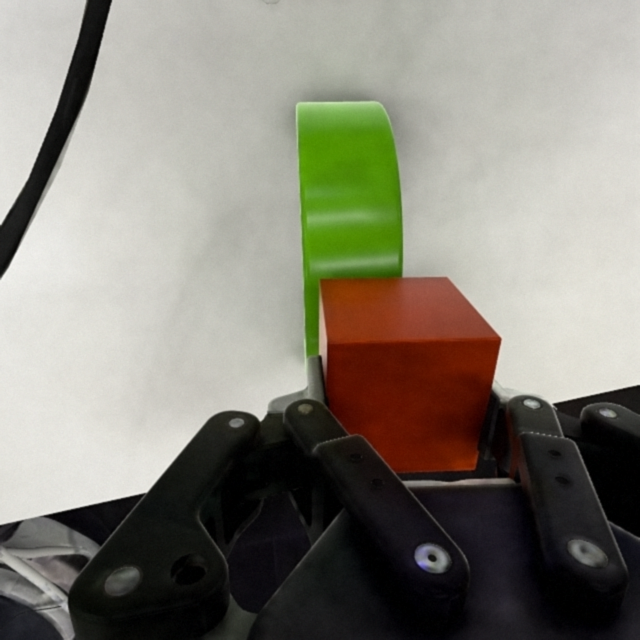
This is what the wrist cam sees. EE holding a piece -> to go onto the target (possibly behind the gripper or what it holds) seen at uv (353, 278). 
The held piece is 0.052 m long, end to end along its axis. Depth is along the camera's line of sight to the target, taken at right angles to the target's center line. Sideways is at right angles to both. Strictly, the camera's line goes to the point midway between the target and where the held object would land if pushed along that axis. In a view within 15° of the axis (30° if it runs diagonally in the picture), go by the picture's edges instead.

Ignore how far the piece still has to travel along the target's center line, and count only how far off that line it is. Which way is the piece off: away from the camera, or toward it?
away

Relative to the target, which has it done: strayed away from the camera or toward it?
away

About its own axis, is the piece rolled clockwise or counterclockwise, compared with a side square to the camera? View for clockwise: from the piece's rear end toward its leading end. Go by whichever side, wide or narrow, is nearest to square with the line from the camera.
clockwise

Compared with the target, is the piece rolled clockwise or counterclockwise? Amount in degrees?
clockwise, 1 degree

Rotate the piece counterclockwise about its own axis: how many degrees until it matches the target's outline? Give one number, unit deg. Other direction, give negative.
1

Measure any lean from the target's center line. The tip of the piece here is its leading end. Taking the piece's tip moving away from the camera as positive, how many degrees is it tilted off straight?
-5°

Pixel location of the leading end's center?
[379, 334]

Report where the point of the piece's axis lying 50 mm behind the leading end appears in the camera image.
[406, 408]

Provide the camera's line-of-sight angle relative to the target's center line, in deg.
16 degrees

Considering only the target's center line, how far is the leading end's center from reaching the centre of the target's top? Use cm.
0.44 cm

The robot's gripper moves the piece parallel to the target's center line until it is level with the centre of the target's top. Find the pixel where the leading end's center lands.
[377, 330]

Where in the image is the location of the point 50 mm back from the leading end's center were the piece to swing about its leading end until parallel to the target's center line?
[409, 394]
